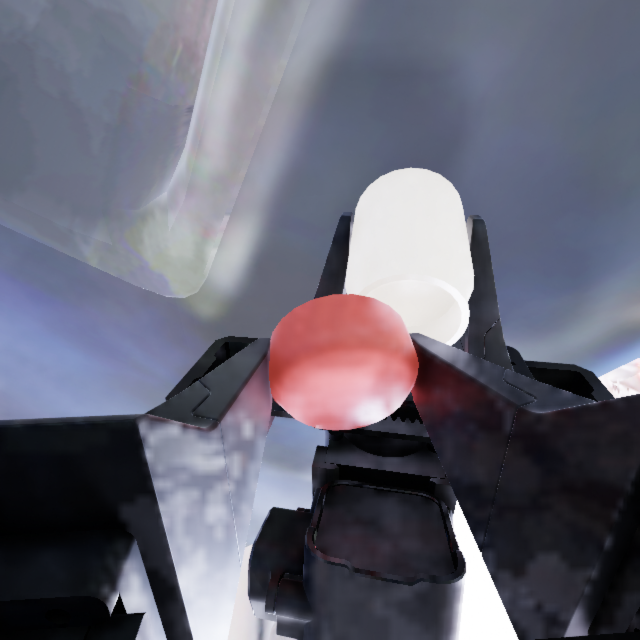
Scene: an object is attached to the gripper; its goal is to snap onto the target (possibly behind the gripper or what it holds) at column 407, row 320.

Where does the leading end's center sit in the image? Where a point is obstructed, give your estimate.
(339, 349)
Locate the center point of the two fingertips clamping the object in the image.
(332, 352)
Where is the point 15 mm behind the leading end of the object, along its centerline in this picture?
(345, 389)
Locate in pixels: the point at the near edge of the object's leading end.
(338, 293)
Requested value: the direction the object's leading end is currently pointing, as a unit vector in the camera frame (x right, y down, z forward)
[-0.07, -0.66, 0.75]
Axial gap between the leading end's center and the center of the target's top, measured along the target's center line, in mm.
7 mm
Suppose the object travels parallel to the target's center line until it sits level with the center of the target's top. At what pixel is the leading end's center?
(341, 332)
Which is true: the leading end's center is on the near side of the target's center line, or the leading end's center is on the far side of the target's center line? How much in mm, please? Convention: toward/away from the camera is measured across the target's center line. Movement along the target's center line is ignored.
far side, 8 mm
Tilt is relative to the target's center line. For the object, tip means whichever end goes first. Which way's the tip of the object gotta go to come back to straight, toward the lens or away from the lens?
Toward
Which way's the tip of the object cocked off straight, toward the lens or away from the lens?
Away
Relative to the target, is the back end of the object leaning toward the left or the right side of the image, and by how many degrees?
Toward the right side, 14 degrees
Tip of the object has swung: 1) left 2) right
1
